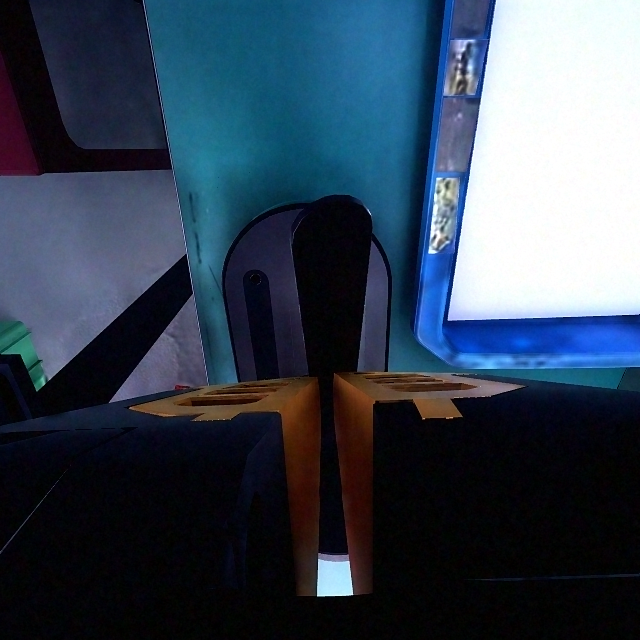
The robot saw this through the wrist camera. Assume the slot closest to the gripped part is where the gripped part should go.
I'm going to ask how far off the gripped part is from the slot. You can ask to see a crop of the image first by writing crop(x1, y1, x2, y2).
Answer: crop(290, 390, 400, 500)
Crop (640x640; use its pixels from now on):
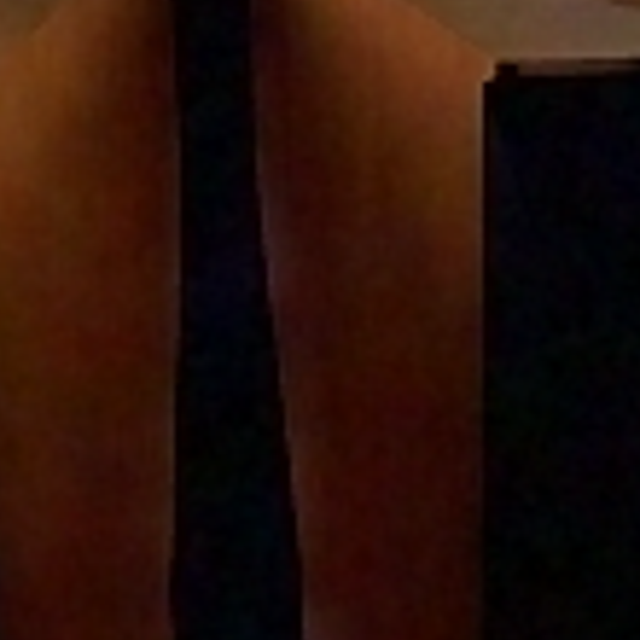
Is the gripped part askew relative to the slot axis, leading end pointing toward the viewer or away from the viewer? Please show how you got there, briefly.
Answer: Leading end at [256, 305]
30 mm back along its center line: [254, 155]
If it were straight, that would be at [250, 112]
The difference has a component of 42.0 px toward the viewer
At about 16.68 px/mm, that's 42.0 / 16.68 = 2.5 mm
Its rear end leans asin(2.5 / 30) = 5° that way, so its leading end points away from the viewer
Answer: away
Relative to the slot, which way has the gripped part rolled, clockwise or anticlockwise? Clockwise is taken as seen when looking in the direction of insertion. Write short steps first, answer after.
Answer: Across its leading end, its midline runs from [199, 322] to [312, 289]
Matched to the slot, that would run from [196, 308] to [315, 303]
So it's rolled about 14° anticlockwise
Answer: anticlockwise
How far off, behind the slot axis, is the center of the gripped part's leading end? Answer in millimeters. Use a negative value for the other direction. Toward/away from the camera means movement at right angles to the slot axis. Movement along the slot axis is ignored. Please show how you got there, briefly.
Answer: Leading end at [256, 305], slot at [265, 432]
Gap along the axis ≈ 11.1 mm
Pushed straight in, it lands at [257, 362]
Its miss has a component of 70.5 px away from the viewer
Scale that way ≈ 14.33 px/mm
Offset = 70.5 / 14.33 = 4.9 mm
Answer: 4.9
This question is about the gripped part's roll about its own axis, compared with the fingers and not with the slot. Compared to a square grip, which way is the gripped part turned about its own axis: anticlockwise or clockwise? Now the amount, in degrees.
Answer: 14 degrees anticlockwise
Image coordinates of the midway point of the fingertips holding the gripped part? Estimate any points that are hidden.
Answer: [222, 66]
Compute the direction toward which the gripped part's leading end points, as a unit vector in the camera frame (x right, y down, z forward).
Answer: [0.03, 0.56, 0.83]
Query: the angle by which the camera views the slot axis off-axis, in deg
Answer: 17
